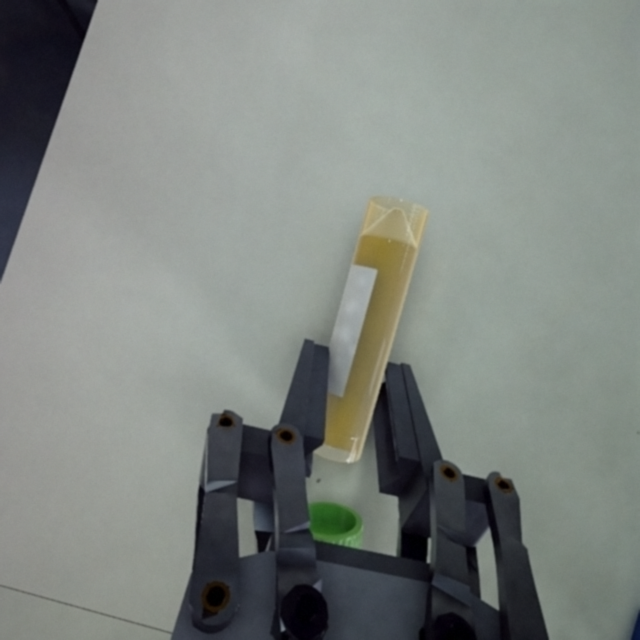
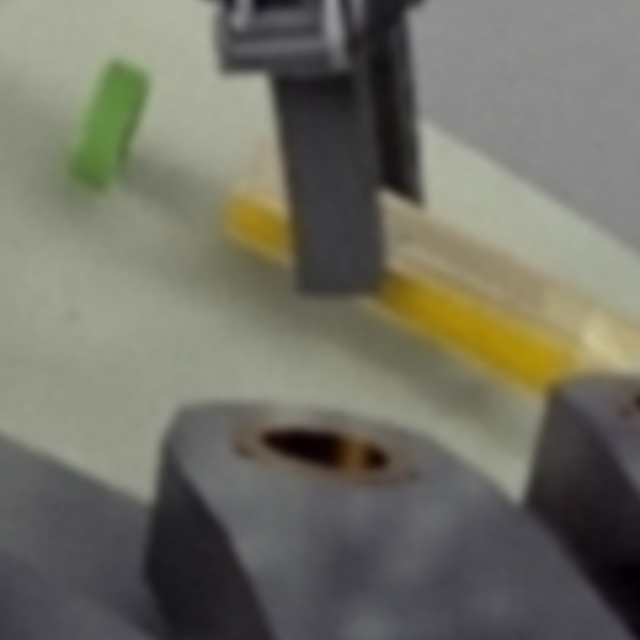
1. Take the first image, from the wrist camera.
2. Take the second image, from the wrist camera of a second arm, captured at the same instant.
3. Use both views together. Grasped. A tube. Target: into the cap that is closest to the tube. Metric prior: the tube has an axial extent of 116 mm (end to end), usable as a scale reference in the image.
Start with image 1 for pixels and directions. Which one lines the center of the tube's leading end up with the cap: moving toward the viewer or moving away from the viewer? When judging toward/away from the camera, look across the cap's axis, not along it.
Away
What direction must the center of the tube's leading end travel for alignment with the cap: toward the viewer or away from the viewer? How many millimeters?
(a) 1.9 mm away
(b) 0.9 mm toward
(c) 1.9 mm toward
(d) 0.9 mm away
a
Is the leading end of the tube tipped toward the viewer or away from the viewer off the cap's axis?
Away
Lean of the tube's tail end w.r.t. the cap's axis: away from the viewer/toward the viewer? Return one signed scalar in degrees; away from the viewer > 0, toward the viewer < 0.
-3
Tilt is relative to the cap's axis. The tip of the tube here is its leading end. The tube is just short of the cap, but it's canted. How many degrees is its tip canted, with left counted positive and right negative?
+11°
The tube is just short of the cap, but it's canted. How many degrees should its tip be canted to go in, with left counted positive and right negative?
-11°
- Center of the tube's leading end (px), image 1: x=331, y=448
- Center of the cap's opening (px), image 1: x=327, y=518
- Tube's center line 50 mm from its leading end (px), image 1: x=359, y=347
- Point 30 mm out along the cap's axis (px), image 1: x=330, y=456
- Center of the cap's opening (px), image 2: x=128, y=135
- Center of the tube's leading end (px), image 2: x=247, y=184
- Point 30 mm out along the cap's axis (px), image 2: x=229, y=183
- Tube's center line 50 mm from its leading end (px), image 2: x=413, y=266
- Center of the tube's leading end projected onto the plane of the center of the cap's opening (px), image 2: x=131, y=128
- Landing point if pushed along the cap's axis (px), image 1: x=327, y=520
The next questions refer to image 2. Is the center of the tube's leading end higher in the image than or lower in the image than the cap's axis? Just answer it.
Higher
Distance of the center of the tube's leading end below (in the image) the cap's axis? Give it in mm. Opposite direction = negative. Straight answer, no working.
-1.8
